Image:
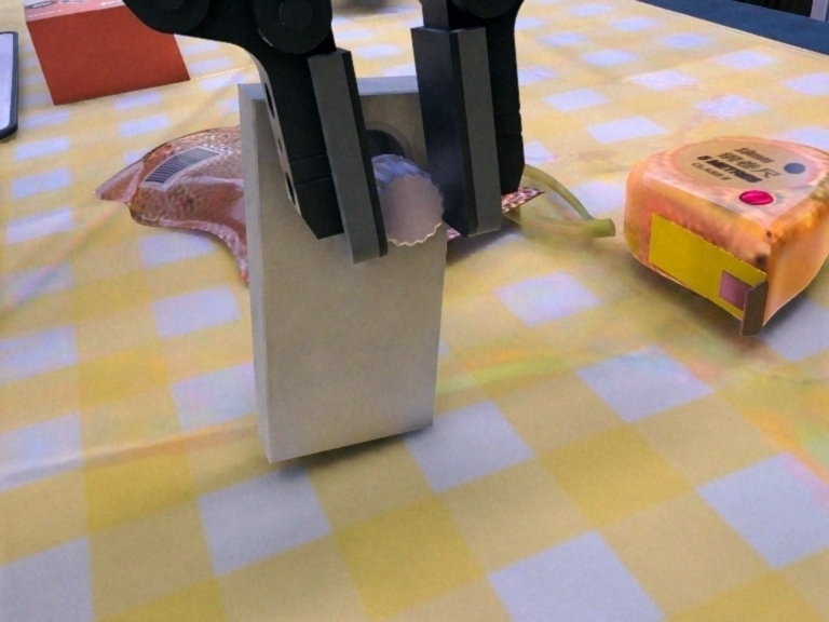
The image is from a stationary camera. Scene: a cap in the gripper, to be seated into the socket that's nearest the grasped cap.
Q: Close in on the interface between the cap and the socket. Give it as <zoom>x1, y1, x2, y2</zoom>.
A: <zoom>280, 70, 490, 280</zoom>
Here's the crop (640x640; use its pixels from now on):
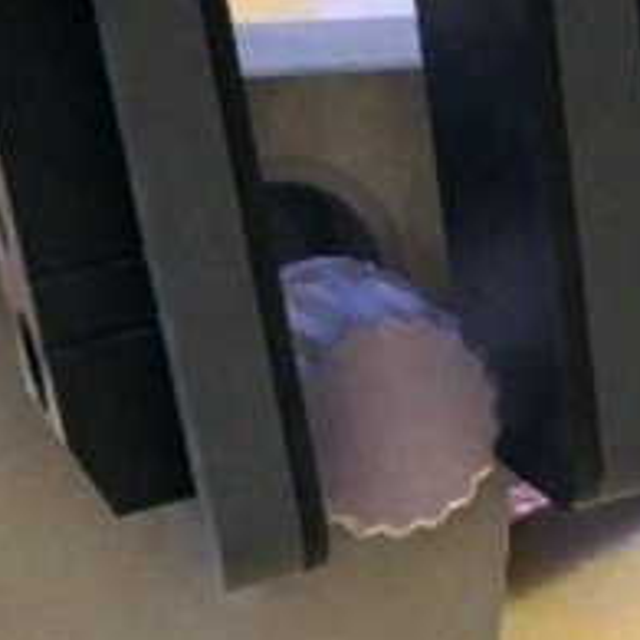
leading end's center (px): (329, 381)
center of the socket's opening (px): (270, 304)
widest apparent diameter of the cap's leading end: 247 px
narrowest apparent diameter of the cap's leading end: 232 px
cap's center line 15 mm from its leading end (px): (390, 420)
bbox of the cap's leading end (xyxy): [209, 257, 444, 502]
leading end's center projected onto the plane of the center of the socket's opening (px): (282, 336)
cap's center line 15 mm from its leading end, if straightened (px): (415, 463)
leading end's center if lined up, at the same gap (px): (317, 348)
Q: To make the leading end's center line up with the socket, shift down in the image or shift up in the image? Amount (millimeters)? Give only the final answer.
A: up, 3 mm
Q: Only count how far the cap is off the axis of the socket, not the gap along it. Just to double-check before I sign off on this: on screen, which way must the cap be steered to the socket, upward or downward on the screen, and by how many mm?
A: Upward, 3 mm
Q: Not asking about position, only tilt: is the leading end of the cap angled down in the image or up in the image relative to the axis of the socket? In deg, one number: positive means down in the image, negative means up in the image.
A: 12.1
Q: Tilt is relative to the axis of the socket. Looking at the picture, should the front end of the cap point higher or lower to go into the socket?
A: higher
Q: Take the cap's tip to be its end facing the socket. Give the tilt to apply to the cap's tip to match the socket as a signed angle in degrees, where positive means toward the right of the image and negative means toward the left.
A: -5.8°
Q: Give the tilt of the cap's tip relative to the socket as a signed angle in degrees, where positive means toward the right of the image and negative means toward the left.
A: +5.8°
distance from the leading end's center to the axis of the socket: 3 mm
